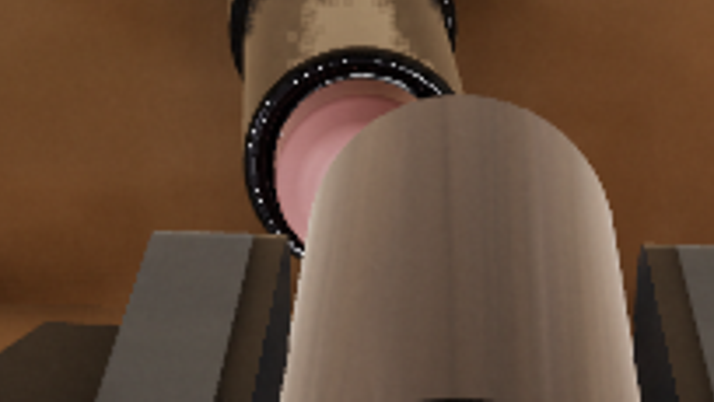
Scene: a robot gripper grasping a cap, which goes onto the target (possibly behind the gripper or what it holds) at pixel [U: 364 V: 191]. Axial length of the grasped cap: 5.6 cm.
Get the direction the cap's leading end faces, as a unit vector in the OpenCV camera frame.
[0.03, -0.08, 1.00]

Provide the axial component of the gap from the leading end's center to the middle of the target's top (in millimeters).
15.2 mm

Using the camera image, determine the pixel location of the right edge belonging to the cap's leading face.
(612, 222)

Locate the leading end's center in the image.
(460, 245)

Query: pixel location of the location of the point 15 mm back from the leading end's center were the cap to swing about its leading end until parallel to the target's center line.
(476, 320)

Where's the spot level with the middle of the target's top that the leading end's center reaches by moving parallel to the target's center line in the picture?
(446, 179)

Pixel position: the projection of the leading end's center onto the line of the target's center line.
(371, 257)

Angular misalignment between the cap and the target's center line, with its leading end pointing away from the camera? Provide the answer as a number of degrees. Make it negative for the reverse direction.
+1

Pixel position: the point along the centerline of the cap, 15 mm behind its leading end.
(460, 319)

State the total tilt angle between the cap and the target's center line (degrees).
3°
